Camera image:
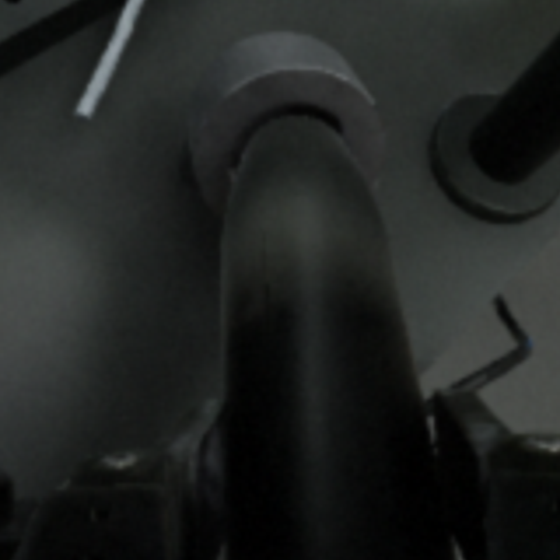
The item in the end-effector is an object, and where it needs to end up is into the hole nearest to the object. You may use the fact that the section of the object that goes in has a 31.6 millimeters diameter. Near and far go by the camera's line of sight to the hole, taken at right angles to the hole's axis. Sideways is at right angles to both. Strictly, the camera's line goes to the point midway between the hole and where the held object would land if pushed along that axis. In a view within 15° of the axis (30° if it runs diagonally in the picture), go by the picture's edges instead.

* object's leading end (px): (293, 150)
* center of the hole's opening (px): (291, 161)
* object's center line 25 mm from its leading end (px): (301, 222)
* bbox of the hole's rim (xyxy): [229, 103, 352, 214]
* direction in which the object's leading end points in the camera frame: [-0.04, -0.79, 0.61]
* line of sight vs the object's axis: 43.2°
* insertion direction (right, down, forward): [-0.13, -0.59, 0.80]
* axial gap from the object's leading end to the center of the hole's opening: 4.7 mm
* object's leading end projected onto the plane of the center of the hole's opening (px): (290, 142)
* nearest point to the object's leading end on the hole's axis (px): (294, 170)
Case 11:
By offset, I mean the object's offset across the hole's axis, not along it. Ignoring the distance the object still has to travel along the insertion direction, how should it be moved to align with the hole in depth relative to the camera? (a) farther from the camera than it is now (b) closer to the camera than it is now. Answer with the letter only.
a
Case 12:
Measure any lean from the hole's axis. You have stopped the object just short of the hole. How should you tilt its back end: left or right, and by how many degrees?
Right, 10.1°
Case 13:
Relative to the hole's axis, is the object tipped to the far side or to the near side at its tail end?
far side
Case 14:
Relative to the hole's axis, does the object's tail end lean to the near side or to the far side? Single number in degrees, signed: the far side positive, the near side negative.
13.3
